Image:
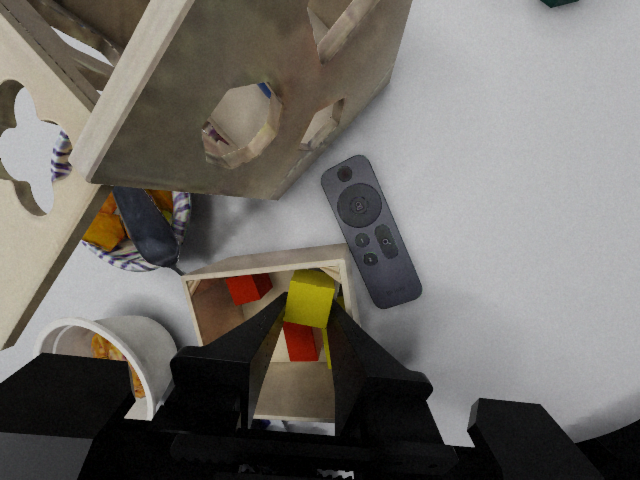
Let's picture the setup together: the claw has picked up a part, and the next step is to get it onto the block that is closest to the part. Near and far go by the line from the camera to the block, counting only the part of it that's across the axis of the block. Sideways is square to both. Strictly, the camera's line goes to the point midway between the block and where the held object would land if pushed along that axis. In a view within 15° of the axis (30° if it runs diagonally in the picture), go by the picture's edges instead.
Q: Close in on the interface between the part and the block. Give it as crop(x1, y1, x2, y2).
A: crop(250, 240, 350, 340)
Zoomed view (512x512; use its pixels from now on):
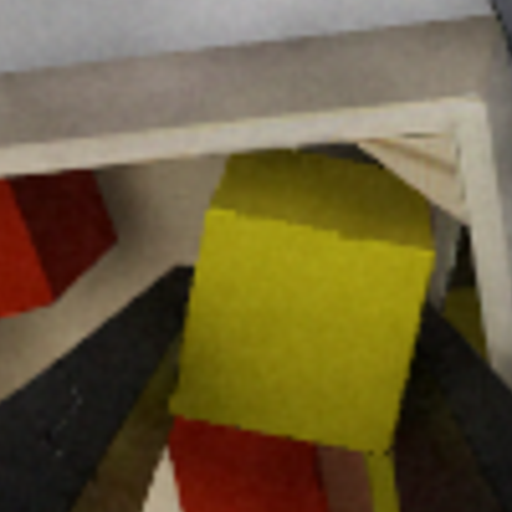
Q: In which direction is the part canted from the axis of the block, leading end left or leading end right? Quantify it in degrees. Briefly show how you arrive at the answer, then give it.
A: Leading end at (312, 244)
20 mm back along its center line: (303, 308)
If it were straight, that would be at (279, 304)
The difference has a component of 23.5 px right
At about 7.52 px/mm, that's 23.5 / 7.52 = 3.1 mm
Its rear end leans asin(3.1 / 20) = 9° that way, so its leading end points left
Answer: Left, 9°
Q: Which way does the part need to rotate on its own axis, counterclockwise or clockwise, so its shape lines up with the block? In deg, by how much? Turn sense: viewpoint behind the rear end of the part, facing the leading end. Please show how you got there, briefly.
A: Across its leading end, its midline runs from (220, 225) to (405, 262)
Matched to the block, that would run from (219, 228) to (406, 260)
So it's rolled about 2° clockwise
Answer: Counterclockwise, 2°
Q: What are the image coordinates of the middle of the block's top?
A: (367, 233)
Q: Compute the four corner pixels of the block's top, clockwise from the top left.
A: (295, 130), (473, 171), (439, 335), (268, 291)
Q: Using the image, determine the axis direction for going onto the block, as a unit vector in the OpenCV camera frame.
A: [0.18, -0.16, 0.97]
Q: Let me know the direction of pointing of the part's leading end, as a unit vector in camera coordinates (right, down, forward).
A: [0.02, -0.19, 0.98]
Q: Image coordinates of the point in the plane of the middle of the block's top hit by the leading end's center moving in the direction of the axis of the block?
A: (330, 212)
